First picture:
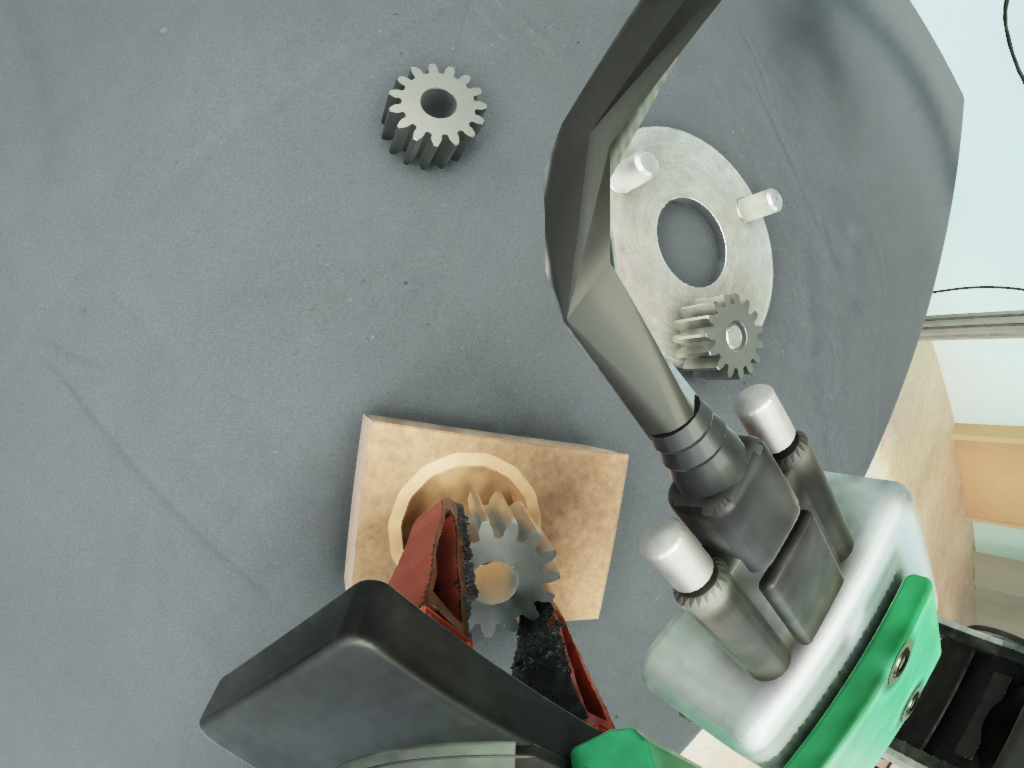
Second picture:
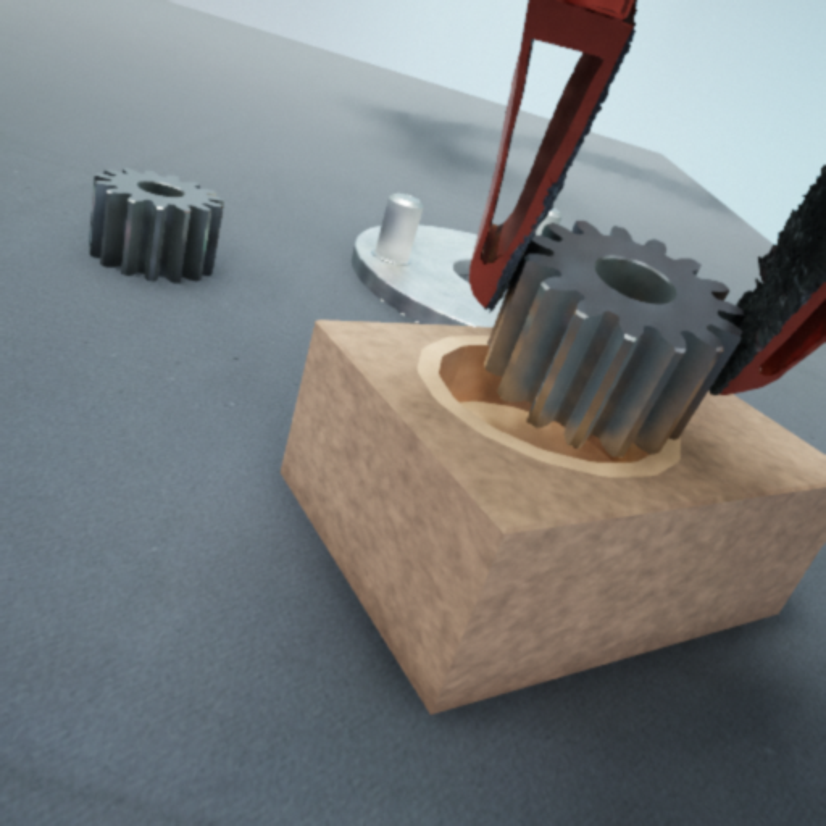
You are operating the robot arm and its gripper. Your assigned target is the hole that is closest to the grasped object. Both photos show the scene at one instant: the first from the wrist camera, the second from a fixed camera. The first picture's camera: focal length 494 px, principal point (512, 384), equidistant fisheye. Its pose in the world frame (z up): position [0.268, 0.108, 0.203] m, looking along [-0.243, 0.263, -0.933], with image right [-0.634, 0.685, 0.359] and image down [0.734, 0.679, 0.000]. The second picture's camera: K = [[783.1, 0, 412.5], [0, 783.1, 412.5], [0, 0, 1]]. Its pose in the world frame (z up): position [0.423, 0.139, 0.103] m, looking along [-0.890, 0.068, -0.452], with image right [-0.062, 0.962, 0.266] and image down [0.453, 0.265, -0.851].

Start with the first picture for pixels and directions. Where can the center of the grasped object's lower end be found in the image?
(480, 546)
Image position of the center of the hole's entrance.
(467, 530)
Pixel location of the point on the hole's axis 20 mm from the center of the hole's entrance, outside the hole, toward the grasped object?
(485, 547)
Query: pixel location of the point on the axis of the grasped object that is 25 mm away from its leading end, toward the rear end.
(493, 583)
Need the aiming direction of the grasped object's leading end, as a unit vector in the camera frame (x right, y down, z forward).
[-0.21, -0.15, 0.97]
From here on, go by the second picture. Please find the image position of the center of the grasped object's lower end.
(583, 384)
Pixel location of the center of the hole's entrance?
(549, 397)
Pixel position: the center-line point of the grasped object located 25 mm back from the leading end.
(634, 280)
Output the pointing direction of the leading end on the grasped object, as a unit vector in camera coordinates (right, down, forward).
[-0.24, 0.74, 0.63]
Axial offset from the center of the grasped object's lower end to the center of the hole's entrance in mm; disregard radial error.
5.4 mm
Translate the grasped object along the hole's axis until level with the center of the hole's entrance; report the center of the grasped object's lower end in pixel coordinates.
(573, 406)
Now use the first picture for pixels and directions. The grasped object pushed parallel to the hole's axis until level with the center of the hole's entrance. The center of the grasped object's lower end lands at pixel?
(476, 541)
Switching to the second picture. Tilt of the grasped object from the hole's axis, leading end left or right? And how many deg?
left, 3 degrees
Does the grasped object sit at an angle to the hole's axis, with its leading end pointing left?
yes
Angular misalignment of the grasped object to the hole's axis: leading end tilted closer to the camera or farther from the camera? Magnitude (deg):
farther, 12 degrees
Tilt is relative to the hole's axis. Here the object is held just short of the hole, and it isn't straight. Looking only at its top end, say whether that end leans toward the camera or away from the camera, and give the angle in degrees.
Toward the camera, 12°
